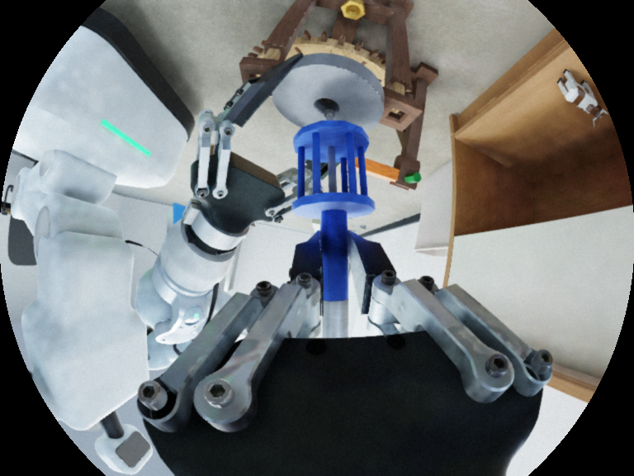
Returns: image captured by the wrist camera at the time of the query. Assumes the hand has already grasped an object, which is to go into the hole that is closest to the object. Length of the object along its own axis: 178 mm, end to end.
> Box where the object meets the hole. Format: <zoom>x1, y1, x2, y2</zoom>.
<zoom>300, 60, 400, 160</zoom>
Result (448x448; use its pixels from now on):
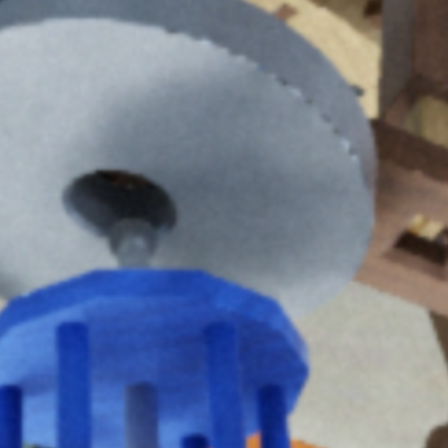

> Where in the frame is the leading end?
(132, 223)

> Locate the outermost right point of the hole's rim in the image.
(172, 220)

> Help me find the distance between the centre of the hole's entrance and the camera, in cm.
16.5 cm

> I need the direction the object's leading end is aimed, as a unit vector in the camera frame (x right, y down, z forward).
[-0.01, -1.00, 0.09]

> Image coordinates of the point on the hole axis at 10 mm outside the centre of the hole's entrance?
(108, 253)

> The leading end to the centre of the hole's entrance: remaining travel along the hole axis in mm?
1.0 mm

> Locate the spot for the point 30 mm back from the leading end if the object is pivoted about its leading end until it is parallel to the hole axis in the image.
(96, 374)

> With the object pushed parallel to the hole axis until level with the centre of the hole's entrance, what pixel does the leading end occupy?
(133, 218)

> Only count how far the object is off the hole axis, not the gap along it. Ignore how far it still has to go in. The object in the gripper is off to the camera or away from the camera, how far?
Away from the camera, 2.1 mm.

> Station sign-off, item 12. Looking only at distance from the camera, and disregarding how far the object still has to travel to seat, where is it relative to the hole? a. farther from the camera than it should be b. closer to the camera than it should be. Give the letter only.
a

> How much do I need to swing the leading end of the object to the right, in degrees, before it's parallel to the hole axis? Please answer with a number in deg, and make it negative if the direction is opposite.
12

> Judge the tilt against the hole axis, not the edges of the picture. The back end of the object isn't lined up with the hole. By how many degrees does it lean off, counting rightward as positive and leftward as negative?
+12°

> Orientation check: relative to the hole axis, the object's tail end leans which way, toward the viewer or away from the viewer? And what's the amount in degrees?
toward, 1°

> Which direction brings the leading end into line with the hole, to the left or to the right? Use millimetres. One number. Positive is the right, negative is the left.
-2.6

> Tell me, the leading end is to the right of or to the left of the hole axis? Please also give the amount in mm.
right, 2.6 mm
